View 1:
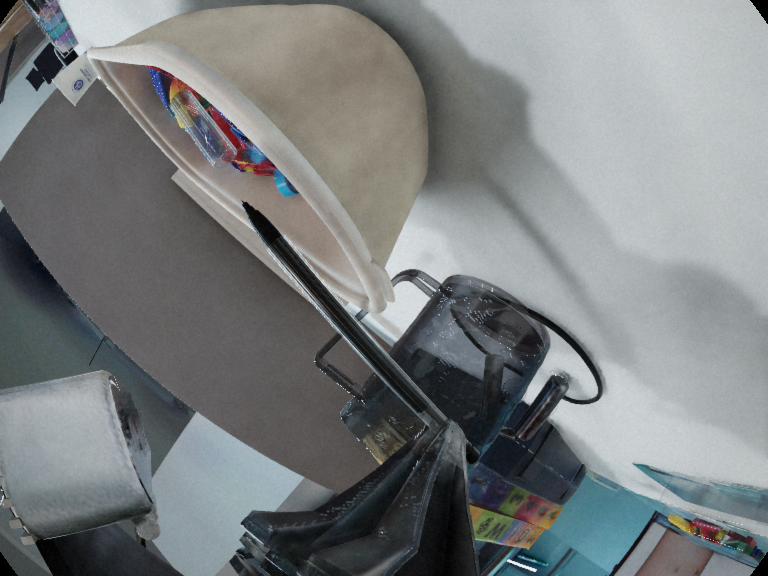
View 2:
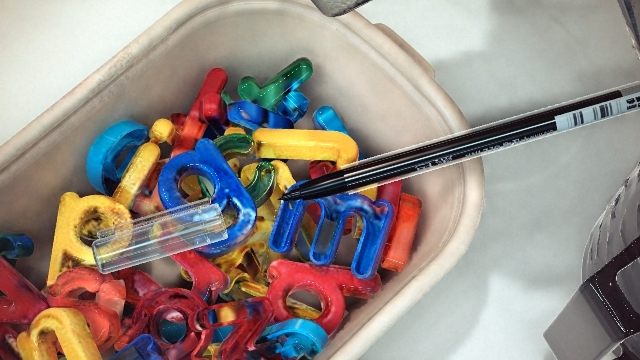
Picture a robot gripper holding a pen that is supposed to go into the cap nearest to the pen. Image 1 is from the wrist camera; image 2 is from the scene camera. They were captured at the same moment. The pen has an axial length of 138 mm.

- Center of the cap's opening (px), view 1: (225, 159)
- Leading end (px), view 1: (241, 199)
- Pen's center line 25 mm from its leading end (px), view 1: (285, 254)
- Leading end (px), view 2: (276, 200)
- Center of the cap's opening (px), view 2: (222, 220)
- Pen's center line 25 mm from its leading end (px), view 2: (363, 175)
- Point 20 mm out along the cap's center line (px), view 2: (290, 200)
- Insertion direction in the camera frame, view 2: [-0.96, 0.29, -0.02]
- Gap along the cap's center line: 16 mm
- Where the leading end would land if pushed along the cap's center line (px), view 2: (220, 216)
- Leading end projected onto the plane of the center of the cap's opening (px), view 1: (216, 166)
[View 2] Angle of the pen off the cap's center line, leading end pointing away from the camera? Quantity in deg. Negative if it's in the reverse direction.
-0.4
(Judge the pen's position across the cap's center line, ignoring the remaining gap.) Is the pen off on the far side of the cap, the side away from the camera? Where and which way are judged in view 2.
No
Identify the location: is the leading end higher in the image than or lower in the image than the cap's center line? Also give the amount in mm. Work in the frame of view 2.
Higher, 1 mm
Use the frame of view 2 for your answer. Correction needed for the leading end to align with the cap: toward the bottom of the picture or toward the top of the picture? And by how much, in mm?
Down, 1 mm
